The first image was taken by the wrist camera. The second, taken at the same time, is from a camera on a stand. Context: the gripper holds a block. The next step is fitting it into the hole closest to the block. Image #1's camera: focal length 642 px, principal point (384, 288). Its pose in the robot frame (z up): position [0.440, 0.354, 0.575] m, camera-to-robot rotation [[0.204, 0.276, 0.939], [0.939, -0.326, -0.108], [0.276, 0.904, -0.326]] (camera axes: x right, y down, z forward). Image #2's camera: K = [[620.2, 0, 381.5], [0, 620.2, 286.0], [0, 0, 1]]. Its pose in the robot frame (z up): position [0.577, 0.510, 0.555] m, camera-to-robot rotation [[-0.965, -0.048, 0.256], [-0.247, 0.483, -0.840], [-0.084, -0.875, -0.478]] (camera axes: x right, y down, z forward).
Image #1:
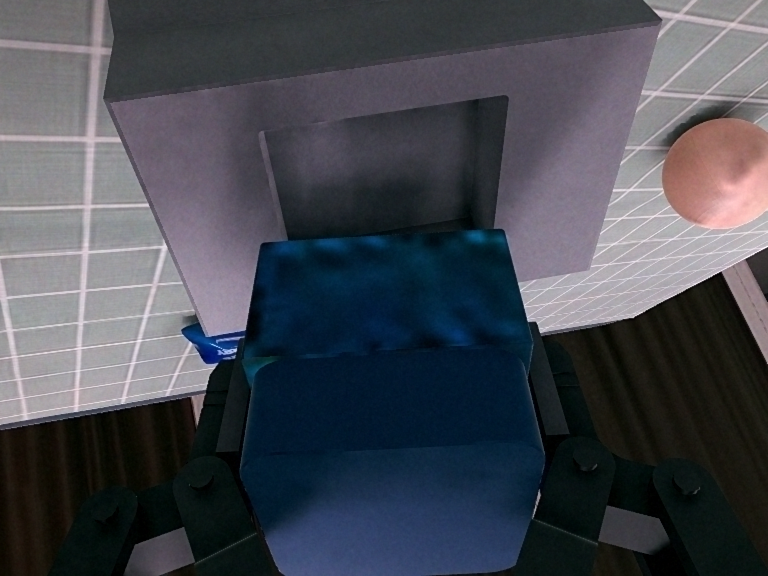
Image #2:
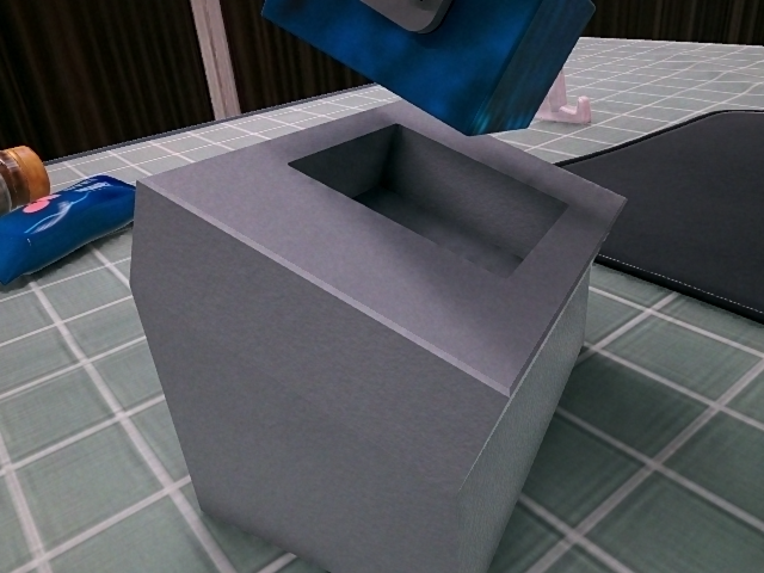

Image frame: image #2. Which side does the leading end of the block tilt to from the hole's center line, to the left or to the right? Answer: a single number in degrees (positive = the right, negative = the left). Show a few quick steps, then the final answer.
Leading end at (408, 78)
10 mm back along its center line: (424, 43)
If it were straight, that would be at (419, 42)
The difference has a component of 5.0 px to the right
At about 3.64 px/mm, that's 5.0 / 3.64 = 1.4 mm
Its tail end leans asin(1.4 / 10) = 8° that way, so its leading end points to the left
Answer: -8
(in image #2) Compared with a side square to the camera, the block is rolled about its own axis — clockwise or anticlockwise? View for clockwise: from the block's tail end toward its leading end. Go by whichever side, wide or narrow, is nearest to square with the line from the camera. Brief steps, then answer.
Across its leading end, its midline runs from (321, 27) to (503, 132)
Square to the camera, that would run from (307, 26) to (506, 127)
So it's rolled about 21° clockwise
Answer: Clockwise
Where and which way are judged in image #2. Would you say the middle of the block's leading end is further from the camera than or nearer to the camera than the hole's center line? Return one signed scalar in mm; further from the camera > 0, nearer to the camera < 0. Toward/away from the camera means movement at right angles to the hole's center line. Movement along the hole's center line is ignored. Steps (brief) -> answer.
Image #2: leading end at (408, 78), hole at (441, 186)
Image #1: leading end at (387, 318), hole at (390, 208)
Let g be the gap along the axis, d the offset away from image #2's camera, and s the offset to the right in image #2
s ≈ -18.5 mm
In image #2 it looks 25.2 mm out along the axis: 0.93 g + 0.38 d + 0.02 s = 25.2
In image #1 it looks -9.4 mm across the axis (right is positive): -0.98 d - 0.18 s = -9.4
Solving: g = 22.2 mm, d = 13.0 mm
Answer: 13.0
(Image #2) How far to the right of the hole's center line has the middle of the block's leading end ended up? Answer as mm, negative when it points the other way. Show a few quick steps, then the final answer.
Leading end at (408, 78), hole at (441, 186)
Gap along the axis ≈ 22.4 mm
Pushed straight in, it lands at (386, 150)
Its miss has a component of 63.0 px to the left
Scale that way ≈ 3.41 px/mm
Offset = 63.0 / 3.41 = 18.5 mm
Answer: -18.5
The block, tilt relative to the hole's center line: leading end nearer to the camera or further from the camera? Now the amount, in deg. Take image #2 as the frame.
6° nearer
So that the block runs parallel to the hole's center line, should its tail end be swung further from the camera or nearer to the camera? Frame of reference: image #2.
Nearer
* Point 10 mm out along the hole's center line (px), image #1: (397, 232)
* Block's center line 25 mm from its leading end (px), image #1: (390, 388)
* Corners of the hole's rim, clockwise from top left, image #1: (256, 131), (509, 94), (489, 265), (296, 298)
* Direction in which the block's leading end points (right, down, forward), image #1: [-0.03, -0.70, 0.72]
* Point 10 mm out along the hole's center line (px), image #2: (453, 154)
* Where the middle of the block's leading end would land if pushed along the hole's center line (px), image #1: (374, 263)
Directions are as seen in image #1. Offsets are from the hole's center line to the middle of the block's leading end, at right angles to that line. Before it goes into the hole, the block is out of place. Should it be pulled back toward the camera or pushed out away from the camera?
Pulled back
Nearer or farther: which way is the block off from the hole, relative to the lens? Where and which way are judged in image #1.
Farther
